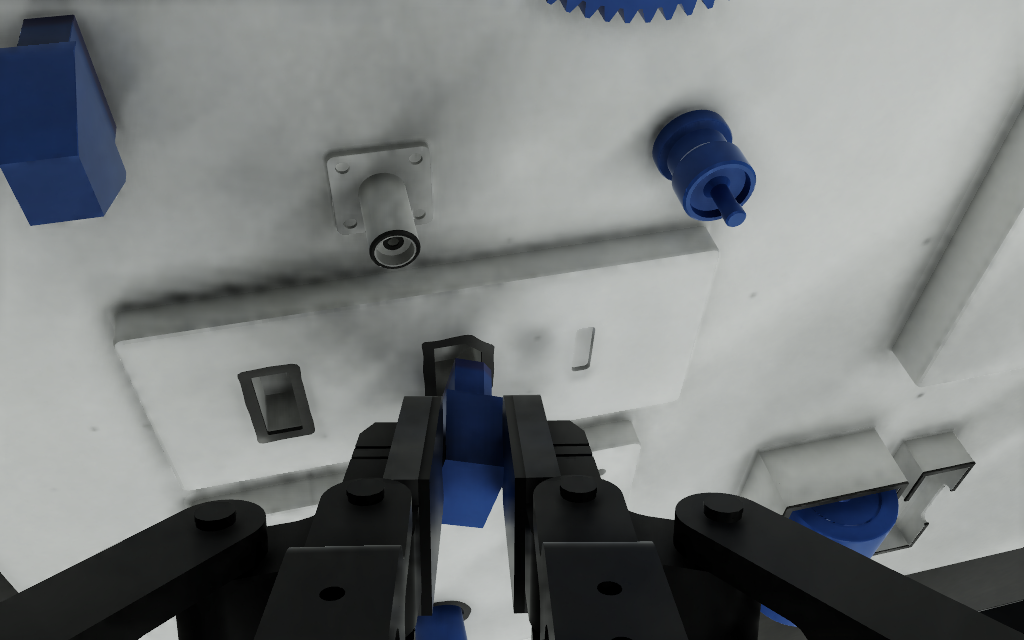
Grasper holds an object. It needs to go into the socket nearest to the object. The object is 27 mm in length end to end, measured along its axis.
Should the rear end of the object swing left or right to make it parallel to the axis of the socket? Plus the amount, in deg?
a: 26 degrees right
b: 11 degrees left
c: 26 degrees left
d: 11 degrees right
d
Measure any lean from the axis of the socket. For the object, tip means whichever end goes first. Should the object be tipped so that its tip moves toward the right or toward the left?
Its tip should move toward the left.
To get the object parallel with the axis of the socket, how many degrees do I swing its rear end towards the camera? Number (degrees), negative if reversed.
-4
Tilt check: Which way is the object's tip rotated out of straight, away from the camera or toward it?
The tip is rotated 4° away from the camera.
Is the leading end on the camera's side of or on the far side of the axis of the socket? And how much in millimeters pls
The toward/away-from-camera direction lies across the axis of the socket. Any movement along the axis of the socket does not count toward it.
0.6 mm to the far side
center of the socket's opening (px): (458, 373)
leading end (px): (465, 386)
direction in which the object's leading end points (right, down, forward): [-0.04, -0.71, 0.70]
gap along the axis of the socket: 3.4 mm
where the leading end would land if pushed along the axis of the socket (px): (461, 374)
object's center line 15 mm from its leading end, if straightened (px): (480, 445)
